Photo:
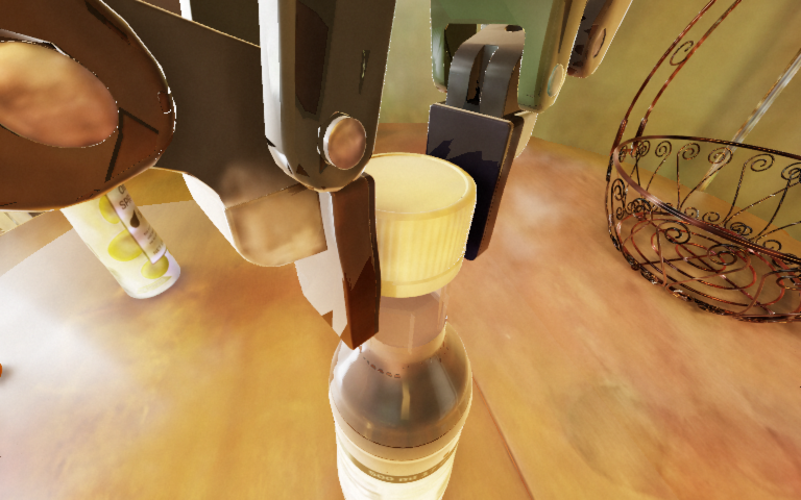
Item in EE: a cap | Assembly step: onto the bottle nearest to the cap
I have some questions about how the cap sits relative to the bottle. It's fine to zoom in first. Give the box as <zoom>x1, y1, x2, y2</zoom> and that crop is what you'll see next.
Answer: <zoom>300, 140, 510, 350</zoom>
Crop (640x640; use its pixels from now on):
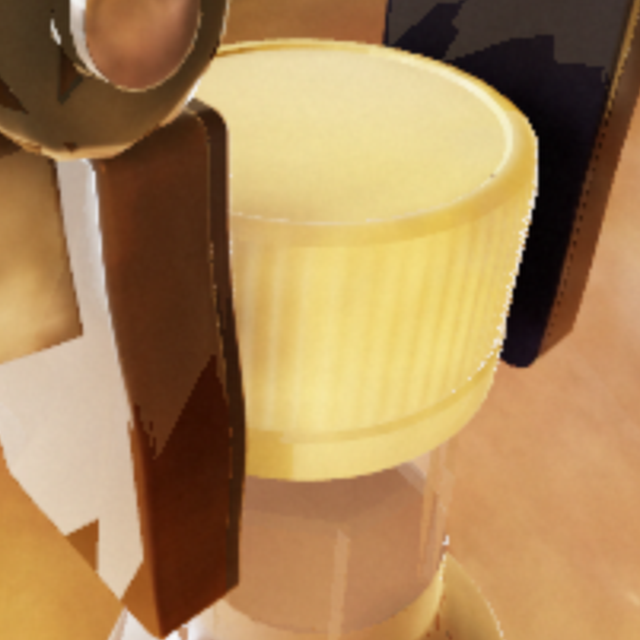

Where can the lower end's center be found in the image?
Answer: (299, 333)

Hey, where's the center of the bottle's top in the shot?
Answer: (305, 405)

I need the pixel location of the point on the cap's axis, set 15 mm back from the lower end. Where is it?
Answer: (303, 178)

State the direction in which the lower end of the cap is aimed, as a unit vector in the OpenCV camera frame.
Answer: [-0.02, 0.77, 0.63]

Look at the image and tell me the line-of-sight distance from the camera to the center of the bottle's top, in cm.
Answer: 7.7 cm

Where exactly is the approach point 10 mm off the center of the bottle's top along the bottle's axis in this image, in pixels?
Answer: (308, 316)

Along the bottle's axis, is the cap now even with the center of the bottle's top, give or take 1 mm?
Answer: no

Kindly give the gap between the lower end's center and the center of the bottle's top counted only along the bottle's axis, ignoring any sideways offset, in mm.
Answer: 4.8

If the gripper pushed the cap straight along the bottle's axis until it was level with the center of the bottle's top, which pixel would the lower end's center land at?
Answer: (298, 374)

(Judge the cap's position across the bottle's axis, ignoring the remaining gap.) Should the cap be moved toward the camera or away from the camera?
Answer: toward the camera

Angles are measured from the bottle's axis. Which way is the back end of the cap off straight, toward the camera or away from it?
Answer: Away from the camera, by 2°.

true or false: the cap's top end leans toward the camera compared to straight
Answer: false

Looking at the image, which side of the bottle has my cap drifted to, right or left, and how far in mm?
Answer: Left, 0.7 mm

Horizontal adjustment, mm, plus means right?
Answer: 0.7 mm
